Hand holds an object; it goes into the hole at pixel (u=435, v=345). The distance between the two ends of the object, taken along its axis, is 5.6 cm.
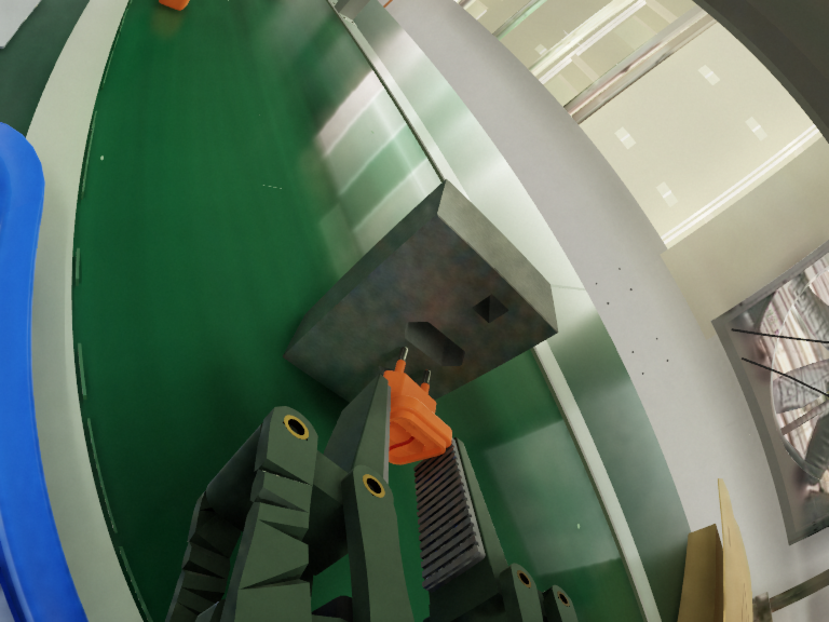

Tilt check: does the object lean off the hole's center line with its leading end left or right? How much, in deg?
left, 1 degree
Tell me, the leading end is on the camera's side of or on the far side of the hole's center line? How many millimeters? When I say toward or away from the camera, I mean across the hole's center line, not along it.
far side, 10.3 mm
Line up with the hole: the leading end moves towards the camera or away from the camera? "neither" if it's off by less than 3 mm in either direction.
towards
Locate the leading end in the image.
(416, 360)
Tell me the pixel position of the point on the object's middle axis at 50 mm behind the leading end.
(397, 451)
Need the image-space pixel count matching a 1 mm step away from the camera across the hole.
1.5
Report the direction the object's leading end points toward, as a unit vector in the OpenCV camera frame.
[0.15, -0.62, 0.77]
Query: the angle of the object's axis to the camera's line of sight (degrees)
47 degrees
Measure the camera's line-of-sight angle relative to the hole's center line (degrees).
46 degrees
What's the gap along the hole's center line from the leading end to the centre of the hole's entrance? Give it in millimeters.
2.1 mm
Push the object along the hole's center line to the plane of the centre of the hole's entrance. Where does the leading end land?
(417, 357)
